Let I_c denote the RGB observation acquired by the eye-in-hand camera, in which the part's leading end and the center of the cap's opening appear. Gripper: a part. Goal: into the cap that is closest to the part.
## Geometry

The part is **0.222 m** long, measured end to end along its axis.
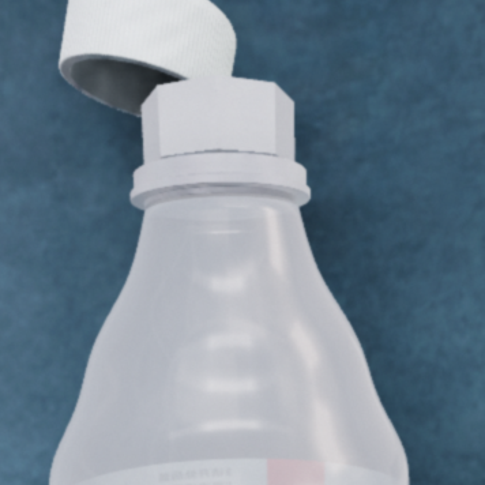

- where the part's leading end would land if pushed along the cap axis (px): [221, 84]
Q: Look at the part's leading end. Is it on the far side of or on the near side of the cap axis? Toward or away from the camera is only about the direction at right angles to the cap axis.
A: near side
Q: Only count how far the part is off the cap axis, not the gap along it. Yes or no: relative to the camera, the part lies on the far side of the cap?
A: No
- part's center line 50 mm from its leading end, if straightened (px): [167, 387]
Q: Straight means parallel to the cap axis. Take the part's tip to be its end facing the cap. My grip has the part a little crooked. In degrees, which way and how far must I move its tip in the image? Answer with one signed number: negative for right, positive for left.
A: -13°
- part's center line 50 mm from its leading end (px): [226, 391]
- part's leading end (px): [217, 103]
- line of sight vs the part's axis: 73 degrees
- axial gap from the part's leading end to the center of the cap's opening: 3.0 mm
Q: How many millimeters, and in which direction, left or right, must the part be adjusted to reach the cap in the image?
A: 13.3 mm, left
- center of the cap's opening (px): [143, 93]
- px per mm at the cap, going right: 5.4
